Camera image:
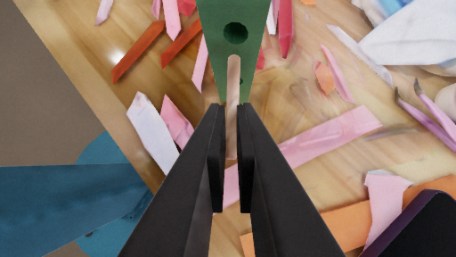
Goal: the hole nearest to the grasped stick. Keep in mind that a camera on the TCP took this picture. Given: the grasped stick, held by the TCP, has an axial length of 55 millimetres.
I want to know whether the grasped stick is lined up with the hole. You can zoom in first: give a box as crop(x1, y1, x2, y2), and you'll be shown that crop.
crop(170, 10, 280, 120)
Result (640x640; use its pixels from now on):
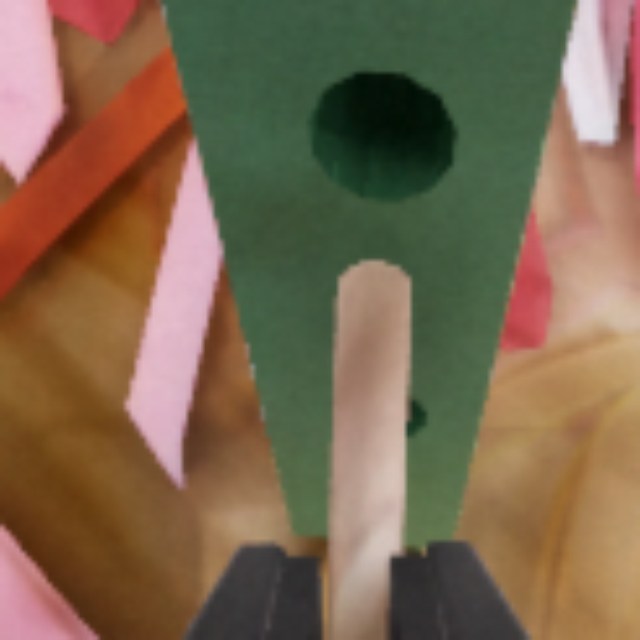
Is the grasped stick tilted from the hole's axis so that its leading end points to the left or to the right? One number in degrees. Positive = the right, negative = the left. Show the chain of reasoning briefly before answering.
Leading end at (375,277)
30 mm back along its center line: (363,601)
If it were straight, that would be at (329,581)
The difference has a component of 38.2 px to the right
At about 11.24 px/mm, that's 38.2 / 11.24 = 3.4 mm
Its rear end leans asin(3.4 / 30) = 7° that way, so its leading end points to the left
Final answer: -7
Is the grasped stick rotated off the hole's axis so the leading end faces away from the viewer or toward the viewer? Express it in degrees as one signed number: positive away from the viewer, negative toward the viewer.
-12
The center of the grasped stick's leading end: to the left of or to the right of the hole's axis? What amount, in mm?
1.2 mm right
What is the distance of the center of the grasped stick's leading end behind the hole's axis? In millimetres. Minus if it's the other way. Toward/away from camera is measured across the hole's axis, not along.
6.2
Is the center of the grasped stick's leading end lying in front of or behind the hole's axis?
Behind
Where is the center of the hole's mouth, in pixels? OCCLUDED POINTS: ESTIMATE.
(382,141)
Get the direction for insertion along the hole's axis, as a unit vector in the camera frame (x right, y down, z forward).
[0.14, -0.97, 0.21]
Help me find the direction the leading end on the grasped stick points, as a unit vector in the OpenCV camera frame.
[0.04, -1.00, -0.01]
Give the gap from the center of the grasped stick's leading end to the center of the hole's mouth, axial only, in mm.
8.4
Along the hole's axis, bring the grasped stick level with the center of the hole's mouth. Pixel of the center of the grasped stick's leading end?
(386,200)
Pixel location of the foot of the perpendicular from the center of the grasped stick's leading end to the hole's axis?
(369,223)
